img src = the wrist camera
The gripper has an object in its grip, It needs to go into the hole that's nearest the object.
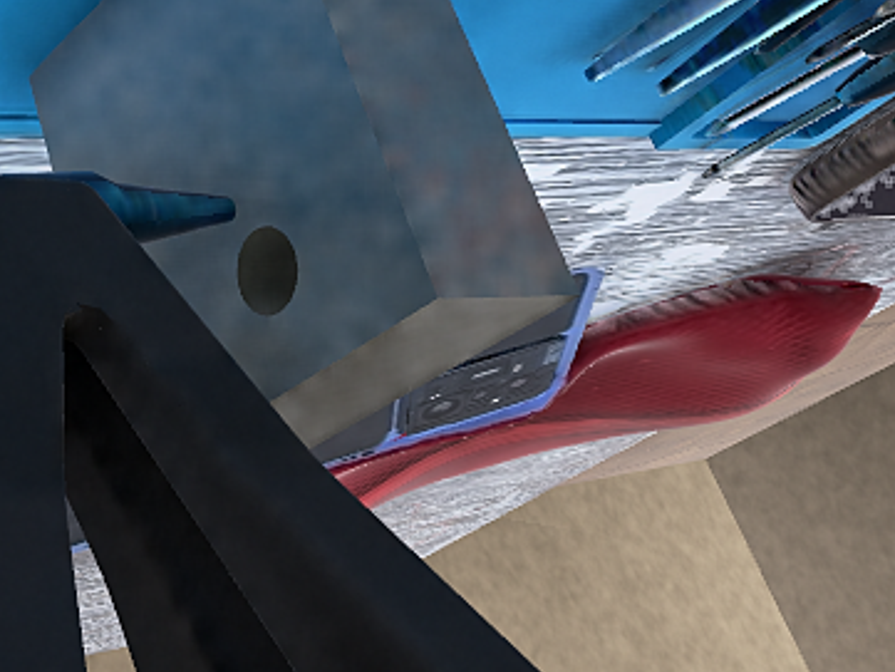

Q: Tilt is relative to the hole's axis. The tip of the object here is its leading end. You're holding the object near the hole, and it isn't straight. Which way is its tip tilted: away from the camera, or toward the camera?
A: away

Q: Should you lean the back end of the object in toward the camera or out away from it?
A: away

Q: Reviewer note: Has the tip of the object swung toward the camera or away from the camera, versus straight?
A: The tip has swung 2° away from the camera.

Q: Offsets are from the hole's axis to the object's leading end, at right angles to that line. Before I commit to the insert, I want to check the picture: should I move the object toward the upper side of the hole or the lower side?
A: Move it toward the lower side in the picture.

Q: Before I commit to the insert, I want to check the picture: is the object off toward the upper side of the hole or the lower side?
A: It's off toward the upper side in the picture.

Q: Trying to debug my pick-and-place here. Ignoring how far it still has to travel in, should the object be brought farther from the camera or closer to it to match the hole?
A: Closer

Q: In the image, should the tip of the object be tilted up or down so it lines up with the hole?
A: down
